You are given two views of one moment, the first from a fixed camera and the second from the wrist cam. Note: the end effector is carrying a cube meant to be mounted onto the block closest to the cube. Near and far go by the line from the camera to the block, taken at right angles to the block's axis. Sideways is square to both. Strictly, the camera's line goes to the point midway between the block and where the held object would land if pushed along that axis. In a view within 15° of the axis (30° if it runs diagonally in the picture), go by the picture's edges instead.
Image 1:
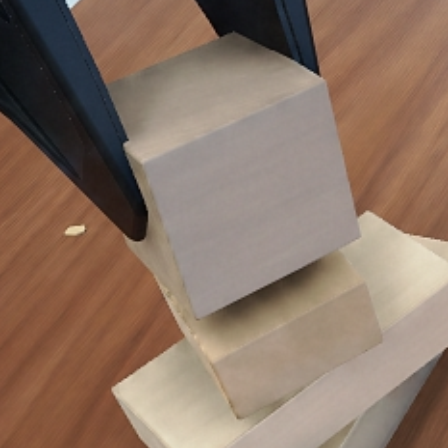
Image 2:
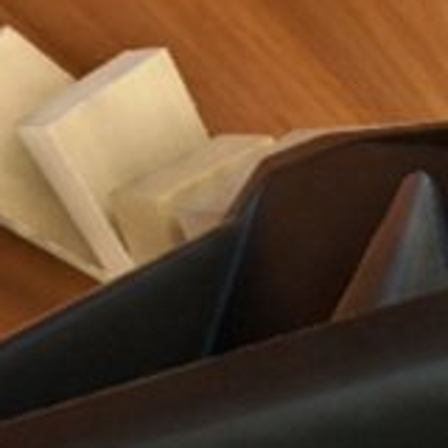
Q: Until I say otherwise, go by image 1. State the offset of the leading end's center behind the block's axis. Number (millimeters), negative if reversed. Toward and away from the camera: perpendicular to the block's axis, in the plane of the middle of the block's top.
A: -0.4

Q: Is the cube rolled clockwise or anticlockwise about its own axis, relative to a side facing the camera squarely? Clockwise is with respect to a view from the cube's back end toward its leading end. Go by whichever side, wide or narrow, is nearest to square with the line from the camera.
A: Anticlockwise

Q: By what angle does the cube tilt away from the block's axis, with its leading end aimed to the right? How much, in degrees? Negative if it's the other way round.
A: -4

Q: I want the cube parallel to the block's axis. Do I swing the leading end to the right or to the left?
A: Right

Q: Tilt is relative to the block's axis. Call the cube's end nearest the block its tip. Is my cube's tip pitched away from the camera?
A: No.

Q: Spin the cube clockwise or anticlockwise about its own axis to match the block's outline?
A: Clockwise
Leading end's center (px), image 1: [242, 243]
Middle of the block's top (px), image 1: [254, 273]
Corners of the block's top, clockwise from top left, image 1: [148, 267], [293, 193], [367, 279], [209, 363]
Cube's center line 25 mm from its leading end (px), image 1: [199, 107]
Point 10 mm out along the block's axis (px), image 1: [236, 228]
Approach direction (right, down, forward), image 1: [0.18, 0.68, 0.71]
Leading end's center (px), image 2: [269, 240]
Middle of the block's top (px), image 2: [241, 236]
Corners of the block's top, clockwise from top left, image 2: [155, 200], [274, 133], [308, 265], [205, 345]
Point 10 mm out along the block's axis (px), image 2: [280, 244]
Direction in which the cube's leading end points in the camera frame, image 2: [-0.64, -0.08, 0.76]
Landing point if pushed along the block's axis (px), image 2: [242, 235]
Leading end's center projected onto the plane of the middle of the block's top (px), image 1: [255, 274]

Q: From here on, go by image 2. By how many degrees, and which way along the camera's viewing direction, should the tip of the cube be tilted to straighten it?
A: 7° toward the camera

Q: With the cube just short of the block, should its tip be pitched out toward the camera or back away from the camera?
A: Out toward the camera
